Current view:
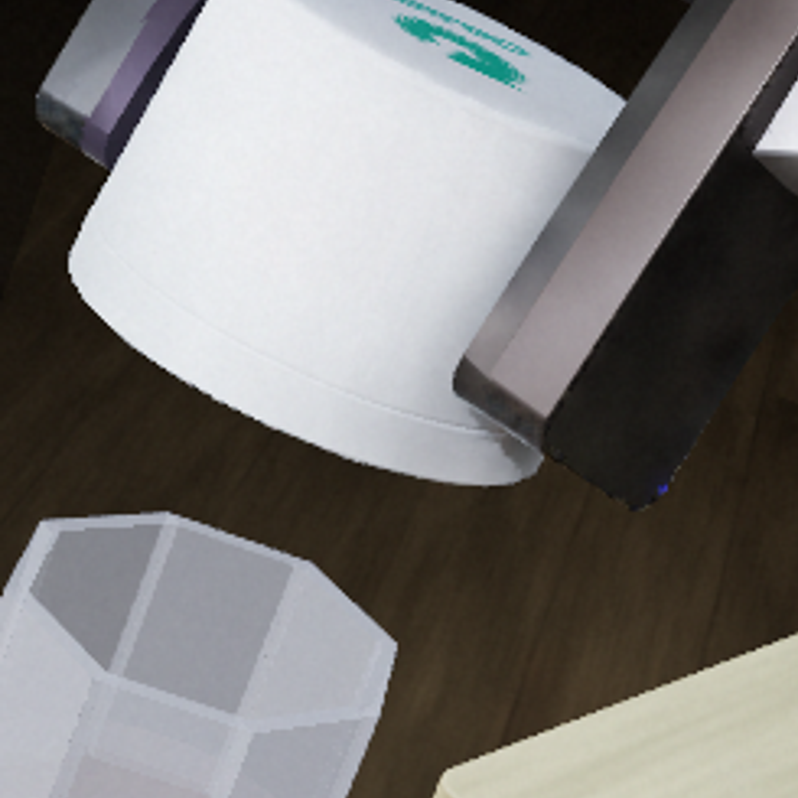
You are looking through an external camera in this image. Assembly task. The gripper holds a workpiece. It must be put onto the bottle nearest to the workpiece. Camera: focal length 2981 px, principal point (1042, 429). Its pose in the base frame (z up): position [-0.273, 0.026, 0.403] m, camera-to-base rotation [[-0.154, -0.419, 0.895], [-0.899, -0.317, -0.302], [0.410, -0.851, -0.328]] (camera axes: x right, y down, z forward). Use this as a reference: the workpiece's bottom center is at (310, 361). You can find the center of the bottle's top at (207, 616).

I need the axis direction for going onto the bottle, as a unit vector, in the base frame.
[0.00, 0.00, -1.00]
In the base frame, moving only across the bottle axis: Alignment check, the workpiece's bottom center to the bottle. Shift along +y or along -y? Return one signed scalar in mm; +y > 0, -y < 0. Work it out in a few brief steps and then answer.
Move right ≈ -0.3 mm, along [-0.08, -1.00, 0.00]
Move to the far side ≈ 0.1 mm, along [1.00, -0.08, 0.00]
y: -0.3 × -1.0 + 0.1 × -0.08 = 0.3 mm
Answer: 0.3
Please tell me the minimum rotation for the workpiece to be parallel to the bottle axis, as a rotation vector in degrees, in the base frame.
[-4, -6, 0]
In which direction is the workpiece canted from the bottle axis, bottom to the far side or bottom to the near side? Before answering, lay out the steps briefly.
If it were straight, the workpiece would be seen about 67° from end-on
It's seen about 73° from end-on
Its upper end leans 73 - 67 = 6° to the far side, so its bottom points to the near side
Answer: Near side
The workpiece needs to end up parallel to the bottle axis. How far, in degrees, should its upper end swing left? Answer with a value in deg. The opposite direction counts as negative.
4
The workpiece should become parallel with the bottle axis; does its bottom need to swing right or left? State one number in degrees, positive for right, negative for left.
4
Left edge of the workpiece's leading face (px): (70, 255)
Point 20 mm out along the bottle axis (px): (304, 363)
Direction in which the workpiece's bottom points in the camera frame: [-0.46, 0.86, 0.21]
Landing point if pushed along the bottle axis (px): (211, 618)
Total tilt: 8 degrees
